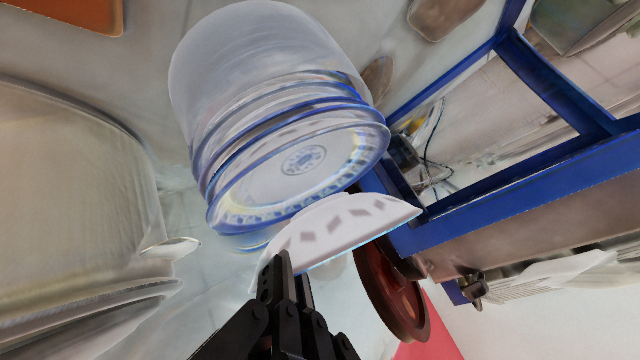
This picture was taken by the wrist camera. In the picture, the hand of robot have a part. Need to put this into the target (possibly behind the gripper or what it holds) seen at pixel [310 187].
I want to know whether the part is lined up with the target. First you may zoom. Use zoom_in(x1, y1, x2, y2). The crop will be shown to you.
zoom_in(150, 0, 490, 340)
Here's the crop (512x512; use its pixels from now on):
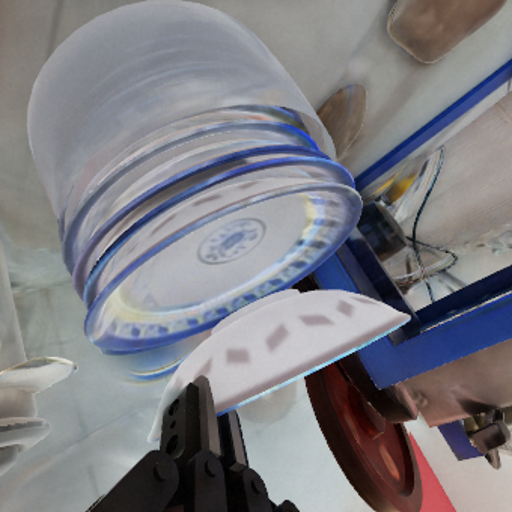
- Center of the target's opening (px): (241, 282)
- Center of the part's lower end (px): (255, 312)
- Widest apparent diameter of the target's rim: 283 px
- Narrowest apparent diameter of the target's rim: 92 px
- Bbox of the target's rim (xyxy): [99, 191, 356, 341]
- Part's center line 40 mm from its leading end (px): (280, 364)
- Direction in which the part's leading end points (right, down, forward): [-0.42, -0.85, 0.32]
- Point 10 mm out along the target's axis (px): (247, 296)
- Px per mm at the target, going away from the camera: 0.5
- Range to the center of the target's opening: 18.4 cm
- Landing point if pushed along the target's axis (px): (246, 293)
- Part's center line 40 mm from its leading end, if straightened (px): (281, 363)

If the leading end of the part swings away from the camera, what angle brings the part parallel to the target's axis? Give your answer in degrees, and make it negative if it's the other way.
-1

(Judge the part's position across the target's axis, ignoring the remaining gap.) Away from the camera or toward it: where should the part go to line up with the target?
Toward it
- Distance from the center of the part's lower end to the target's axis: 31.9 mm
